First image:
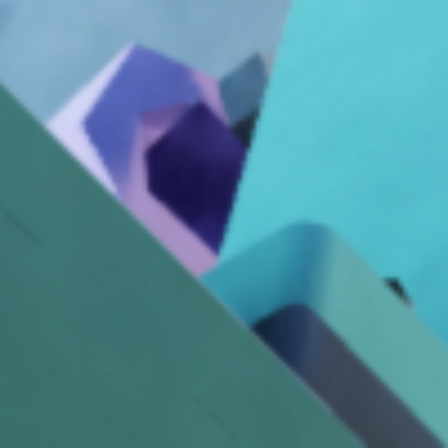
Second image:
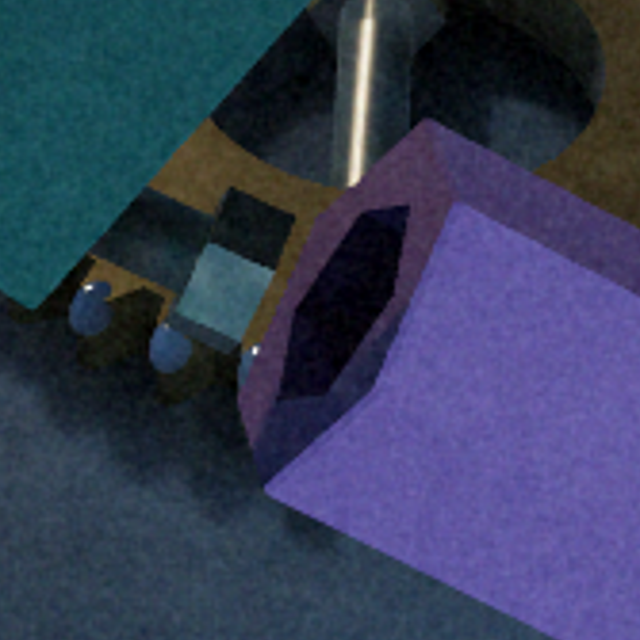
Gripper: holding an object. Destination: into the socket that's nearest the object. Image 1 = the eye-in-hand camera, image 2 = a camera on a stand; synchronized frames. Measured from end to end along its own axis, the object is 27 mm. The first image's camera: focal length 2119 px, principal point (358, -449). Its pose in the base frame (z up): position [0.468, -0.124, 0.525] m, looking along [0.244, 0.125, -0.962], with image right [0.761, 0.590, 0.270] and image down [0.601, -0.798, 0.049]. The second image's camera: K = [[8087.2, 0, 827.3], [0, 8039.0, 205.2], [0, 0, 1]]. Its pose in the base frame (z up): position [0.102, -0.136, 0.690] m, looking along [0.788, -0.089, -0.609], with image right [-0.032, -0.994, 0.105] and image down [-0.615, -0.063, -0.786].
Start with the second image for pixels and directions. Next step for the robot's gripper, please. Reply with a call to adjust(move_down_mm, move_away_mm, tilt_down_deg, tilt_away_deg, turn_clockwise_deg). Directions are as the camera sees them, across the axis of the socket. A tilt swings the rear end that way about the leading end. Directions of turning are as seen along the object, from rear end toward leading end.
adjust(-1.5, -2.3, -3, -15, 0)
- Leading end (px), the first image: (255, 130)
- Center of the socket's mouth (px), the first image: (208, 175)
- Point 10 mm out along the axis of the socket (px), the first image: (279, 110)
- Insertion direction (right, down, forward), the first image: [-0.65, 0.67, 0.36]
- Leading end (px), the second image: (262, 285)
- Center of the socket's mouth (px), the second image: (343, 302)
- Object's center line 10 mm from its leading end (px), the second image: (130, 225)
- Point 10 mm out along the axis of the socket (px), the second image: (220, 239)
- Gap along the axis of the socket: 5.0 mm
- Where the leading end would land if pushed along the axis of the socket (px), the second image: (323, 316)
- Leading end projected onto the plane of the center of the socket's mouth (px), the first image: (221, 161)
